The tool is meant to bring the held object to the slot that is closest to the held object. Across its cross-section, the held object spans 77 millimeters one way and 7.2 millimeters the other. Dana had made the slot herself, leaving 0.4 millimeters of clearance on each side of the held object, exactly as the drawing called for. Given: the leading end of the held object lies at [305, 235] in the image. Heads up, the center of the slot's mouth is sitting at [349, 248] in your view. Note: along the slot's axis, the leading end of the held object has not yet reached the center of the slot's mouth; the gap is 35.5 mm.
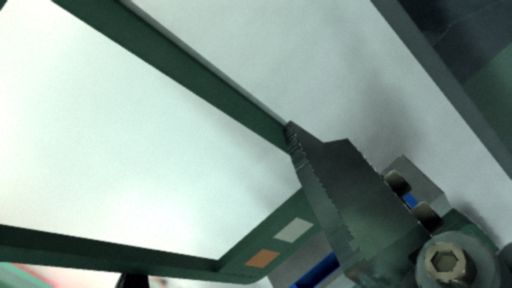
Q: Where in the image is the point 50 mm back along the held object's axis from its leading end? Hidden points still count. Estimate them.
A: [243, 214]
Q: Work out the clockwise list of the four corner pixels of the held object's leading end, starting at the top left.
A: [253, 269], [355, 185], [364, 196], [259, 282]
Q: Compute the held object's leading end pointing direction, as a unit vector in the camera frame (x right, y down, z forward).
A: [0.59, 0.36, 0.73]
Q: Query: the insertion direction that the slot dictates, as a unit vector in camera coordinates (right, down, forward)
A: [0.53, 0.32, 0.78]
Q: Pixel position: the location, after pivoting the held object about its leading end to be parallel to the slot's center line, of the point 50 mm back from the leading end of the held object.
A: [250, 221]
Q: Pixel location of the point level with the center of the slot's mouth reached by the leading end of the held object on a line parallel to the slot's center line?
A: [331, 242]
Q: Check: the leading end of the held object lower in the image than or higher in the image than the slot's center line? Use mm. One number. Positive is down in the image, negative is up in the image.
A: -1
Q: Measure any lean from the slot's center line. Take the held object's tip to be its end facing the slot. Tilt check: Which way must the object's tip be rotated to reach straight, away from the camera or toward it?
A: The tip must be rotated 4.7° away from the camera.
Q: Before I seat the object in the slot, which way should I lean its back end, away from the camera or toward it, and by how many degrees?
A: Toward the camera, by 4.7 degrees.
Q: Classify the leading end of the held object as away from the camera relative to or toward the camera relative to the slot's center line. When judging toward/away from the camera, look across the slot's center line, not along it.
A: away
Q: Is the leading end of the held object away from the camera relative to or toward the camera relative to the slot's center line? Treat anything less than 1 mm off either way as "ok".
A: away
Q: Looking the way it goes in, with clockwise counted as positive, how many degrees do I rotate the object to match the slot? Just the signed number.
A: -1.8
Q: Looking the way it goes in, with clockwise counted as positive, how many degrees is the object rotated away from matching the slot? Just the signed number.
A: +1.8
